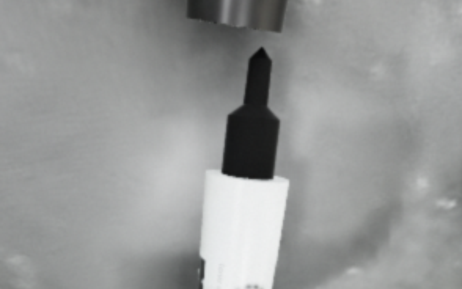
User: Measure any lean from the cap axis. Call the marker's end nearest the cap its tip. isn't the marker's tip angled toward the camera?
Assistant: no
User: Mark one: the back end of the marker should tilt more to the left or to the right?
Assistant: left
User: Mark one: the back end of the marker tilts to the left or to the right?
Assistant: right
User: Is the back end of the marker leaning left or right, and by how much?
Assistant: Right, 1.7°
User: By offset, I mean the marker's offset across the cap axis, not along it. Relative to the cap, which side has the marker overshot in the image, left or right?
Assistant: Right
